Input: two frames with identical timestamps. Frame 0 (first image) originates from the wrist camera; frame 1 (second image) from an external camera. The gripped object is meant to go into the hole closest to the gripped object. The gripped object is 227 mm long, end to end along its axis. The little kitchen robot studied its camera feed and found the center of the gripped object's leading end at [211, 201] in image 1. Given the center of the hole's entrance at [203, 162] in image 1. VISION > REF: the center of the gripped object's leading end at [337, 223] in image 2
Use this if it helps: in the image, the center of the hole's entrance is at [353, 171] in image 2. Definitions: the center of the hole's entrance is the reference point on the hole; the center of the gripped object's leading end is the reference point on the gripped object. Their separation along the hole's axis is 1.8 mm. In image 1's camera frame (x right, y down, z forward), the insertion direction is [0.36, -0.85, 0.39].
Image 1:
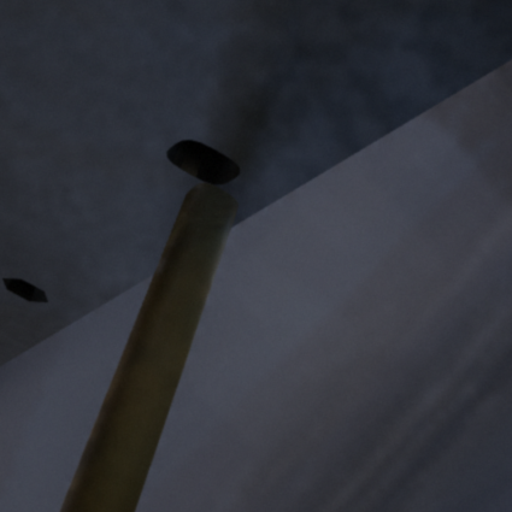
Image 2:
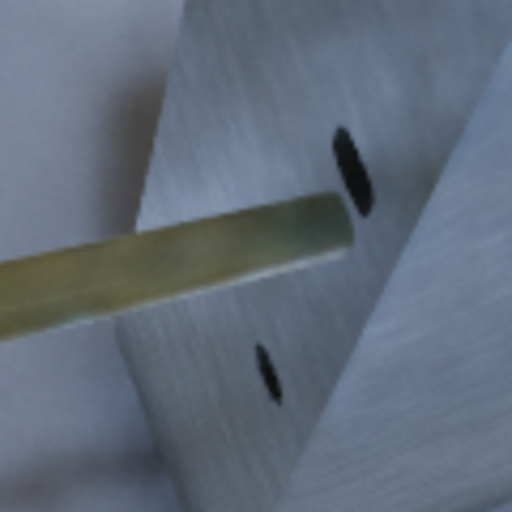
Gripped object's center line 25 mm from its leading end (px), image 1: [115, 462]
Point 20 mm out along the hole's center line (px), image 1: [113, 384]
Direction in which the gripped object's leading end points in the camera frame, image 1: [0.31, -0.76, 0.58]
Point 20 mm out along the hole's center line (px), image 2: [55, 275]
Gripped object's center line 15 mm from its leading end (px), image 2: [120, 274]
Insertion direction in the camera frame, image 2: [0.92, -0.29, 0.25]
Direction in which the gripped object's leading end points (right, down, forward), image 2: [0.90, -0.16, 0.41]
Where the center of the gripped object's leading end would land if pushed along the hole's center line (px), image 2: [363, 214]
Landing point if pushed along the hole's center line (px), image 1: [219, 183]

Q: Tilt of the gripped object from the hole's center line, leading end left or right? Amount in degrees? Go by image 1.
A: Left, 1.0°

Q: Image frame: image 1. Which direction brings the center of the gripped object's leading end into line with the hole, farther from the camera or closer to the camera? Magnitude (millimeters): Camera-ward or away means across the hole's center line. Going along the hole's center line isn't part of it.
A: Closer, 2.3 mm

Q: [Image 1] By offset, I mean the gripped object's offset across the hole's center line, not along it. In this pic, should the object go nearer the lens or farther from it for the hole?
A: Nearer

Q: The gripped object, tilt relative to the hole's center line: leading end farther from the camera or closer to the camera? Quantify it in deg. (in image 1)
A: Farther, 12.1°

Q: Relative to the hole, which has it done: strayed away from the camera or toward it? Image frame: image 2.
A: away

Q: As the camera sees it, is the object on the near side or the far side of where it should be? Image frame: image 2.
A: the far side
